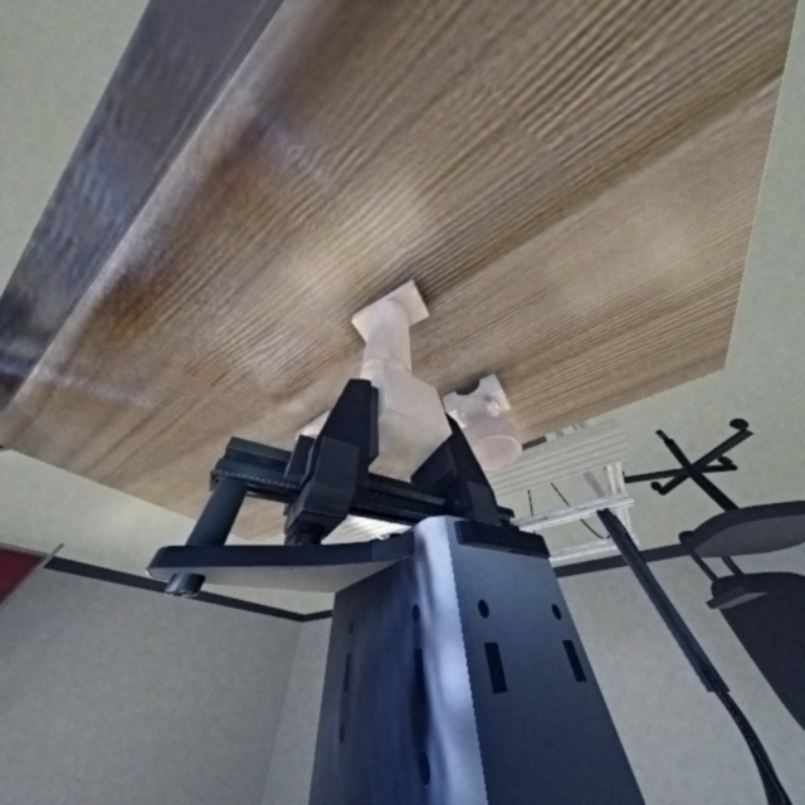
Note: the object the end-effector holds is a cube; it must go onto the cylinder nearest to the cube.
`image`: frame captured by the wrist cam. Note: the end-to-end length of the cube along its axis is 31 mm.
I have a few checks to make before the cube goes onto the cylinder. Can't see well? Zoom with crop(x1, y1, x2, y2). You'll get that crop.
crop(320, 290, 530, 500)
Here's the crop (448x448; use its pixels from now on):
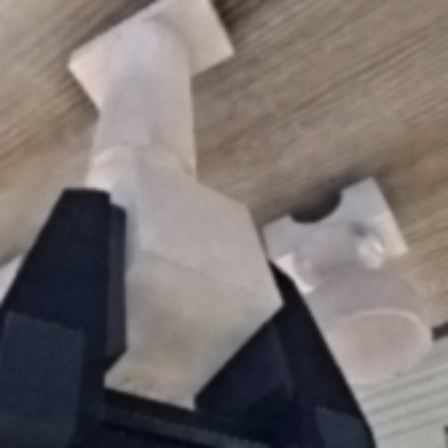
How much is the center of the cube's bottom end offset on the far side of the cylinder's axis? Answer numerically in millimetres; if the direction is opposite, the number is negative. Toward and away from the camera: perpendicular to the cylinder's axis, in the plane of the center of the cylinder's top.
-5.7
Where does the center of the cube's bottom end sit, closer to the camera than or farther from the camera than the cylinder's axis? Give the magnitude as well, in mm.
5.7 mm closer
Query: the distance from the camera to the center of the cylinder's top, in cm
14.1 cm
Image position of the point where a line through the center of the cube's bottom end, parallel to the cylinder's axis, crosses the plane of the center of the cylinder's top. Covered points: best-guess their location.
(160, 173)
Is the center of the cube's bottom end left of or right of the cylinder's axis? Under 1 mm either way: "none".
right
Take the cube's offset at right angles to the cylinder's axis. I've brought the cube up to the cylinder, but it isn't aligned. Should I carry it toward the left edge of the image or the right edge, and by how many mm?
The left edge, 4.7 mm
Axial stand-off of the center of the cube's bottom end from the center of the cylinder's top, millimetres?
22.9 mm
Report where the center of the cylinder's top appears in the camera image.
(141, 191)
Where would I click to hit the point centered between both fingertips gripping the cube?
(163, 253)
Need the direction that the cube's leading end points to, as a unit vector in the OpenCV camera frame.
[-0.11, -0.62, 0.78]
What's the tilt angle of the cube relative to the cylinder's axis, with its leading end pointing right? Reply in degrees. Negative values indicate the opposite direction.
-5
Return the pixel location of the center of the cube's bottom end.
(158, 229)
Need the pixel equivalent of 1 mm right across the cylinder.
3.8
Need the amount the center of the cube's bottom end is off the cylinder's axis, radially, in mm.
7.4
